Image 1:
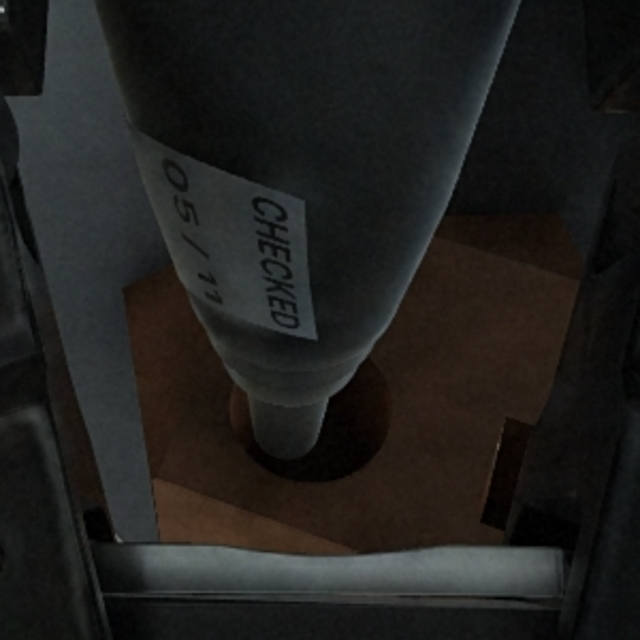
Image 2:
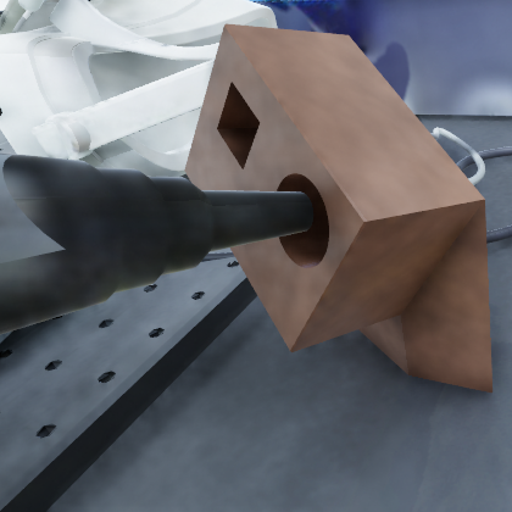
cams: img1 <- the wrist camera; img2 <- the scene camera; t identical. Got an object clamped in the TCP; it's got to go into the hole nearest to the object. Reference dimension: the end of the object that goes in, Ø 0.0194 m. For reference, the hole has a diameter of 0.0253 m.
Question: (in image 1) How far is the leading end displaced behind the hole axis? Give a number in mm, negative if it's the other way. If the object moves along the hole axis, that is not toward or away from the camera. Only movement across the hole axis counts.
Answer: -5.3

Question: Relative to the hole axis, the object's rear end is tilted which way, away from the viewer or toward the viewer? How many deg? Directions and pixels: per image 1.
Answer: 3 degrees toward

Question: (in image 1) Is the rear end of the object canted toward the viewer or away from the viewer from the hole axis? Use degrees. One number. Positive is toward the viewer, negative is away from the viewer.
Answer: 3

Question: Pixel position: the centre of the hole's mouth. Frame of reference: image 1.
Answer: (310, 405)

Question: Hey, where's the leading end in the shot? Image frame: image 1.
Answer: (286, 428)

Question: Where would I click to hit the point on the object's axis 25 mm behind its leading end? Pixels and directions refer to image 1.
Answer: (288, 355)

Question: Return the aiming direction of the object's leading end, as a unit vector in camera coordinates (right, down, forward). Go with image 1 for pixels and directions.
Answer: [0.01, 0.62, 0.79]

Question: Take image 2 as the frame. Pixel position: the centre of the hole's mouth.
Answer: (300, 221)

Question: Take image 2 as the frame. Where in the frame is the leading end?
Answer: (301, 211)

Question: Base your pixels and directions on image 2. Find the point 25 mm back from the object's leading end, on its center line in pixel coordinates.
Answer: (207, 221)

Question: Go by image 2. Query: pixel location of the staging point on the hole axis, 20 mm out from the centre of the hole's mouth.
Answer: (229, 233)

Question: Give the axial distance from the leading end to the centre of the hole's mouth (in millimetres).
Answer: 2.9

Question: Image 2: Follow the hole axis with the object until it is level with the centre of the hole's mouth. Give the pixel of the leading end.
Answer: (311, 210)

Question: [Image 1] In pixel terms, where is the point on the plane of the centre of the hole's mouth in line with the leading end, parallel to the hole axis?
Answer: (286, 436)

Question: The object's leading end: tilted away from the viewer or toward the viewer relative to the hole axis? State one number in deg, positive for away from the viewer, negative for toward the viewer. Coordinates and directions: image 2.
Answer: 1

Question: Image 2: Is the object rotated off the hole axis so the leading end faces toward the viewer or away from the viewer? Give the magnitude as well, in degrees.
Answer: 1 degree away
